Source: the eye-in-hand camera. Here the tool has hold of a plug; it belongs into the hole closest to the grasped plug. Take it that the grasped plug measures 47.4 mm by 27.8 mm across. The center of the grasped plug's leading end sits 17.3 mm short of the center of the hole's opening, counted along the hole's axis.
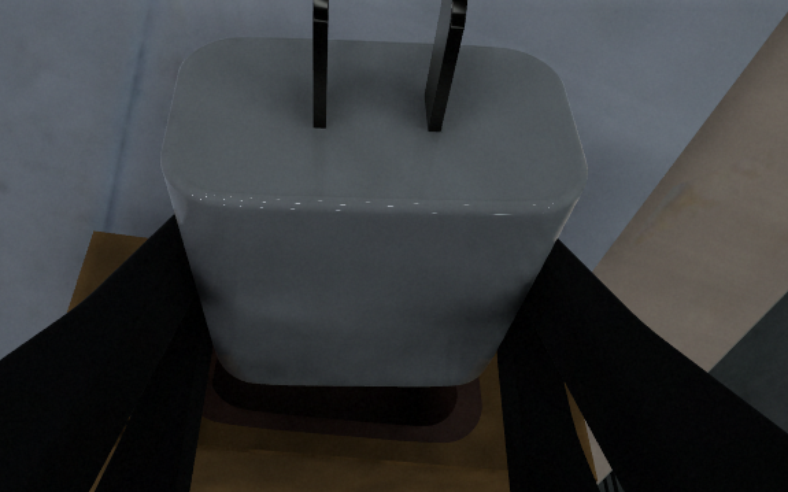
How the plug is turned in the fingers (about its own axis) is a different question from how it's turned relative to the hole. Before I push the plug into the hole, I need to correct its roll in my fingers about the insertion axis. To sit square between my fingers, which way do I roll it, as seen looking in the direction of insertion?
Clockwise
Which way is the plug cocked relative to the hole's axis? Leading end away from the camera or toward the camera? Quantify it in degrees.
Away, 5 degrees
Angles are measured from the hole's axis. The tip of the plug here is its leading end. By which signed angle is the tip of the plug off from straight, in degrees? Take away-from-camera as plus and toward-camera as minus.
+5°
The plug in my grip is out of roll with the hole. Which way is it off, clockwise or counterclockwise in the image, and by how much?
Counterclockwise, by 2°.
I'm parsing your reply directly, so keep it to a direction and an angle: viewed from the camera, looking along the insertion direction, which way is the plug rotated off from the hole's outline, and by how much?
counterclockwise 2°
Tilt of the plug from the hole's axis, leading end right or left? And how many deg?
Right, 8 degrees
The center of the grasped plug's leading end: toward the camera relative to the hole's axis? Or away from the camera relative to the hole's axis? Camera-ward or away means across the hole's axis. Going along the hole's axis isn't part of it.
Toward
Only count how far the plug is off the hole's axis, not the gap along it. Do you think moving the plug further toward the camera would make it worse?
Yes
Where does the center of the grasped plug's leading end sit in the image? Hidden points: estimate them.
[354, 318]
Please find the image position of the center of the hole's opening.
[338, 349]
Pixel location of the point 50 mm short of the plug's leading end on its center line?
[377, 102]
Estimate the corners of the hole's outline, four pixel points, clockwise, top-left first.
[224, 273], [448, 302], [460, 430], [202, 406]
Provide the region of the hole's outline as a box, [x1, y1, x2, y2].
[202, 273, 460, 430]
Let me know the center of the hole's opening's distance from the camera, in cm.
13.0 cm
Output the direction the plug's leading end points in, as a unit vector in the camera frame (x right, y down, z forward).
[-0.06, 0.55, 0.83]
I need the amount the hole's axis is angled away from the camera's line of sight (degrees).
31 degrees
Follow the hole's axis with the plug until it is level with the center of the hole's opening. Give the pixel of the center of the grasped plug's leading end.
[336, 363]
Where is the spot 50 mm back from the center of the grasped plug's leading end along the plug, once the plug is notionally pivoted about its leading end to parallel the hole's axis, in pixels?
[442, 97]
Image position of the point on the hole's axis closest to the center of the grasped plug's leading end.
[355, 304]
